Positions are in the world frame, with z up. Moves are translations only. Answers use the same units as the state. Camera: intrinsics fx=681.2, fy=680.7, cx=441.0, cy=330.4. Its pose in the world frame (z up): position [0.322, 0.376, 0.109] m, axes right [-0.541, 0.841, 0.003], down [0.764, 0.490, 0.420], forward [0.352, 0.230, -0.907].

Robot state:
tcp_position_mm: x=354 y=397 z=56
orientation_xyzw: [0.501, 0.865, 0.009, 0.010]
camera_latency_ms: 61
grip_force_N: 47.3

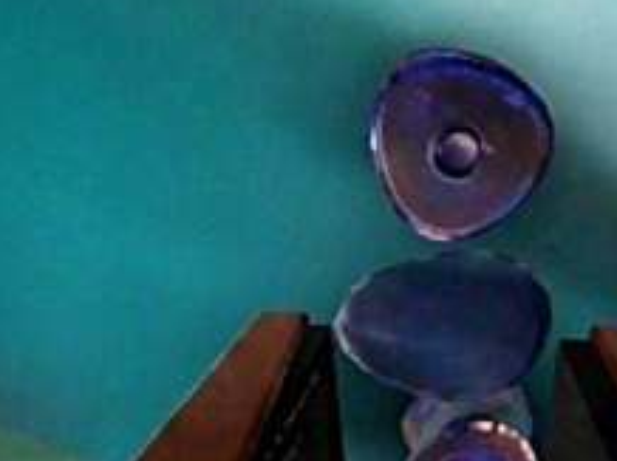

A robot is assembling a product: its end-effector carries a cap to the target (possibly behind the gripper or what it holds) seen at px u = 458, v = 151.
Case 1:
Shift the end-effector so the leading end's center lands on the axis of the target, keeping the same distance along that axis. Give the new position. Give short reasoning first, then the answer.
Now at x=354 y=397 z=56
Move by x=-10 y=-5 z=0
x: 354 - 10 = 344
y: 397 - 5 = 392
z: 56 + 0 = 56
Answer: x=344 y=392 z=56
